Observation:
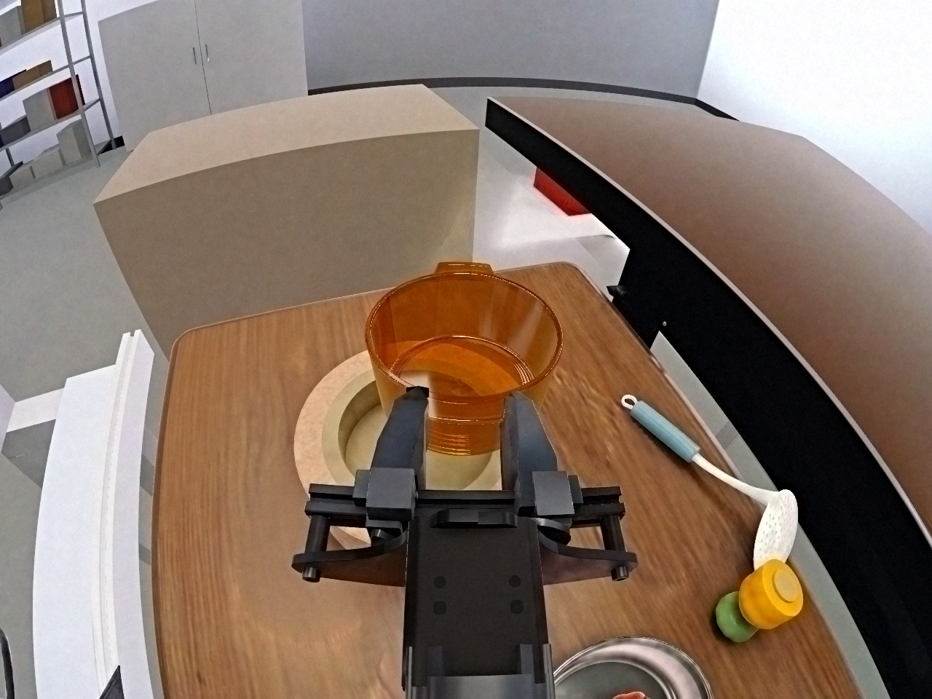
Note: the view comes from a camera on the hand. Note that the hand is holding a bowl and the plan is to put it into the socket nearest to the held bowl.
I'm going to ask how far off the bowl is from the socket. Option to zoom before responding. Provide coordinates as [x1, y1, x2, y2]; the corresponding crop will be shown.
[280, 250, 690, 660]
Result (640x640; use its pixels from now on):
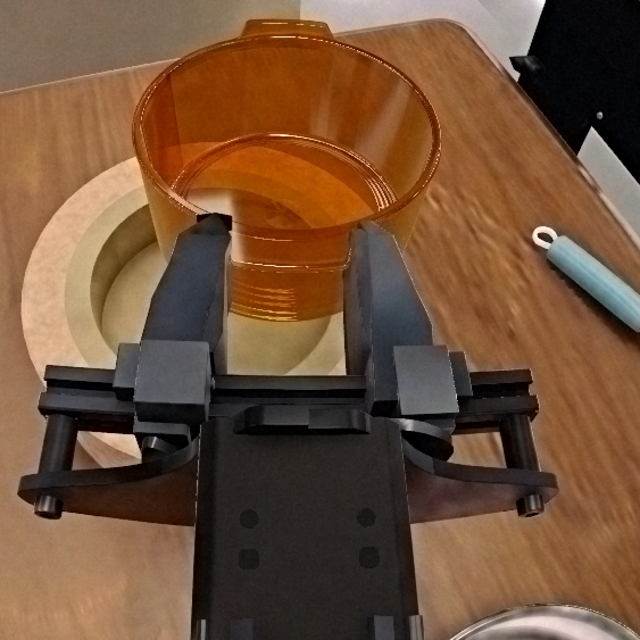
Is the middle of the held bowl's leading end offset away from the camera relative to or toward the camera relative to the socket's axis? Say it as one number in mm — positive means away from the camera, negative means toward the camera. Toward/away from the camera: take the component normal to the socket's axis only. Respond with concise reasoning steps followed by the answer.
Bottom at [282, 217], socket at [212, 281]
Gap along the axis ≈ 27.1 mm
Pushed straight in, it lands at [278, 266]
Its miss has a component of 15.5 px away from the camera
Scale that way ≈ 2.46 px/mm
Offset = 15.5 / 2.46 = 6.3 mm
=> 6.3
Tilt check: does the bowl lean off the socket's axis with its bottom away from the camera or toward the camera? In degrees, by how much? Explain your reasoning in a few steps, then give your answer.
If it were straight, the bowl would be seen about 38° from end-on
It's seen about 42° from end-on
Its rear end leans 42 - 38 = 4° away from the camera, so its bottom points toward the camera
=> 4° toward
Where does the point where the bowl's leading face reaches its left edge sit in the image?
[156, 216]
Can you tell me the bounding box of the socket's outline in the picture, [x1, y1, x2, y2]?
[90, 187, 336, 394]
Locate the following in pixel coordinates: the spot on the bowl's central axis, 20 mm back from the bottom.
[284, 171]
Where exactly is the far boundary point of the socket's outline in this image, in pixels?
[217, 187]
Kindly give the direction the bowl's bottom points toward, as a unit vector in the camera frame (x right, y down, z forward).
[-0.05, 0.73, 0.68]
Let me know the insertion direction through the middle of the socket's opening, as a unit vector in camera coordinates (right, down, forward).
[-0.06, 0.69, 0.73]
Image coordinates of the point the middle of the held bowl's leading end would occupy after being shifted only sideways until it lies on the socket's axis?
[209, 232]
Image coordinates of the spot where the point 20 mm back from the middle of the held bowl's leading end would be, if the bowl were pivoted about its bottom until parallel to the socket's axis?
[285, 174]
